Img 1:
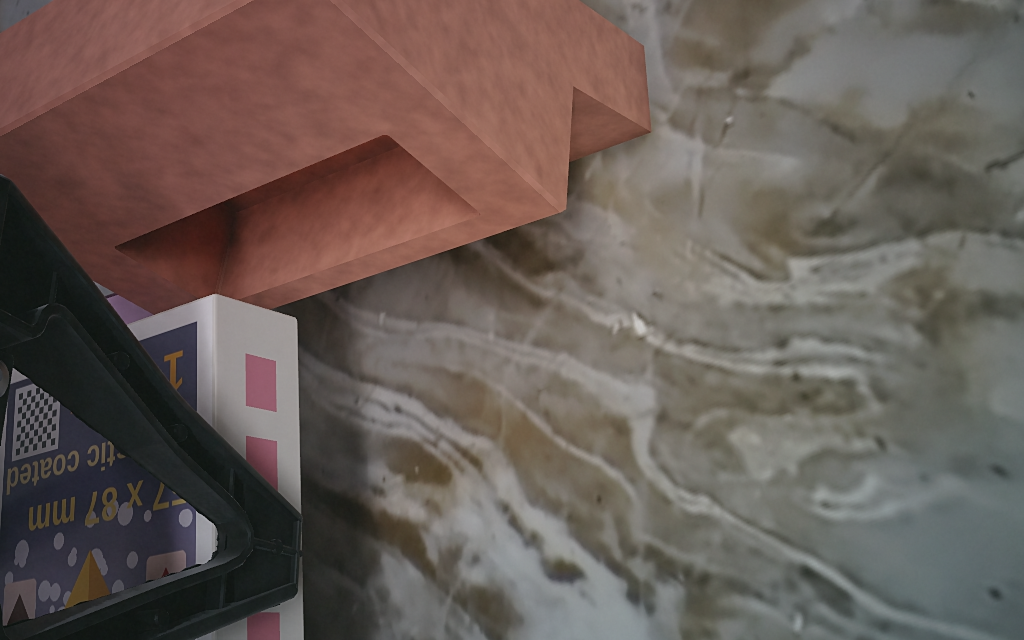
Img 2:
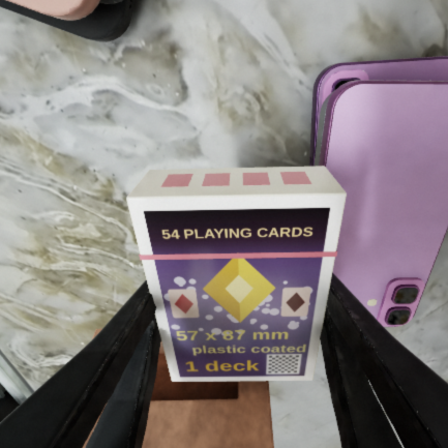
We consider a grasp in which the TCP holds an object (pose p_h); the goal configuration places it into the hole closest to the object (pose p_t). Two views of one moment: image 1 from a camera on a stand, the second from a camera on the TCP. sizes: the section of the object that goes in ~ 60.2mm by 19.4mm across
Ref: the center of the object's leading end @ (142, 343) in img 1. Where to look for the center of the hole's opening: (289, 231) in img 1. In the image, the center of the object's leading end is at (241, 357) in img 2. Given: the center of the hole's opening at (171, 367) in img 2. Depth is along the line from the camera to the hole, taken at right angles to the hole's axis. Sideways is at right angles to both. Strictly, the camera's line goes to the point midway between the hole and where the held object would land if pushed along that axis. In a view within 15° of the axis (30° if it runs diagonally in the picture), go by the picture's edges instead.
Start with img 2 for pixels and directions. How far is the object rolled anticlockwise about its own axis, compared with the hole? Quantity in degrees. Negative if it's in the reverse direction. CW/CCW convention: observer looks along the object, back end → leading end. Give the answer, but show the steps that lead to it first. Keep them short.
Across its leading end, its midline runs from (176, 357) to (307, 356)
Matched to the hole, that would run from (176, 358) to (307, 355)
So it's rolled about 1° clockwise
Final answer: -1
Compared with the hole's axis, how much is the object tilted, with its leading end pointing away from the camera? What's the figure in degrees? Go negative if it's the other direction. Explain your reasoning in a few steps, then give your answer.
If it were straight, the object would be seen about 15° from end-on
It's seen about 29° from end-on
Its back end leans 29 - 15 = 14° further from the camera, so its leading end points nearer to the camera
Final answer: -14
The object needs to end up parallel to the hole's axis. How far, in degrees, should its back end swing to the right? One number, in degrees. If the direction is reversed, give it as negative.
-6
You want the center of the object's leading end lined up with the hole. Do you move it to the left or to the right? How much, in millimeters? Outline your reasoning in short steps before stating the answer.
Leading end at (241, 357), hole at (171, 367)
Gap along the axis ≈ 13.5 mm
Pushed straight in, it lands at (242, 365)
Its miss has a component of 68.8 px to the right
Scale that way ≈ 2.21 px/mm
Offset = 68.8 / 2.21 = 31.1 mm
Final answer: Left, 31.1 mm
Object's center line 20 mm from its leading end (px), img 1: (140, 450)
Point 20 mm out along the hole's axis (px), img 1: (269, 332)
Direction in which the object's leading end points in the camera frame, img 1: [-0.08, -0.95, 0.30]
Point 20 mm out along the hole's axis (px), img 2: (163, 354)
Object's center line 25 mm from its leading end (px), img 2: (240, 321)
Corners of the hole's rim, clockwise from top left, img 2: (114, 340), (237, 337), (238, 398), (94, 402)
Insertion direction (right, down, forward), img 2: [0.02, 0.77, 0.64]
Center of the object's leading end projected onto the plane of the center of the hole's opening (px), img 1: (158, 281)
